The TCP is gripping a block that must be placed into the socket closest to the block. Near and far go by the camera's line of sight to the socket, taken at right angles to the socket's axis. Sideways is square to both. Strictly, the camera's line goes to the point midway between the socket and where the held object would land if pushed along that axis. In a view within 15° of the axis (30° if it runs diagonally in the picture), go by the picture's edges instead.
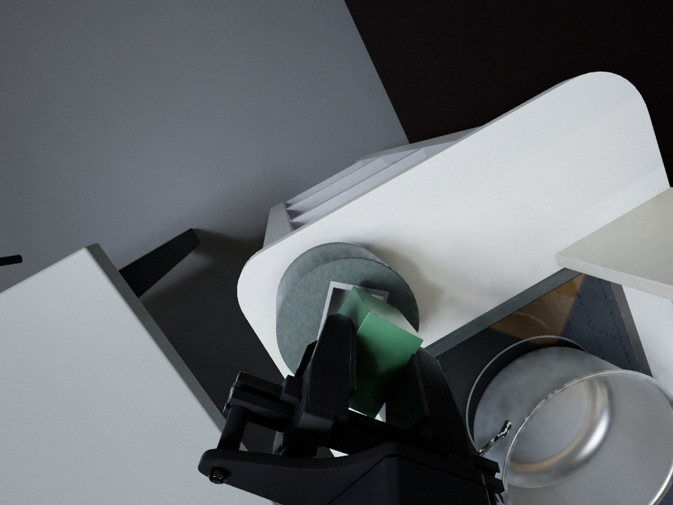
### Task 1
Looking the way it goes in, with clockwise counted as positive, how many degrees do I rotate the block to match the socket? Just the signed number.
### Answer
-17
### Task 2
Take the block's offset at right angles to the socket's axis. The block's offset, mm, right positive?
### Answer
2.2 mm
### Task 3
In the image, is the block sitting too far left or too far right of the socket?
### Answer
Right
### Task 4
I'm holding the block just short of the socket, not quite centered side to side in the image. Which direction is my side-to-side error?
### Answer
Rightward.
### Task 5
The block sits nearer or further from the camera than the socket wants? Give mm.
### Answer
Nearer, 2.1 mm.
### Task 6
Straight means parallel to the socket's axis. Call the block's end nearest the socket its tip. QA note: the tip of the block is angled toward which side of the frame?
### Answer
Right
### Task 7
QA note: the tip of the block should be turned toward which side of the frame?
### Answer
Left
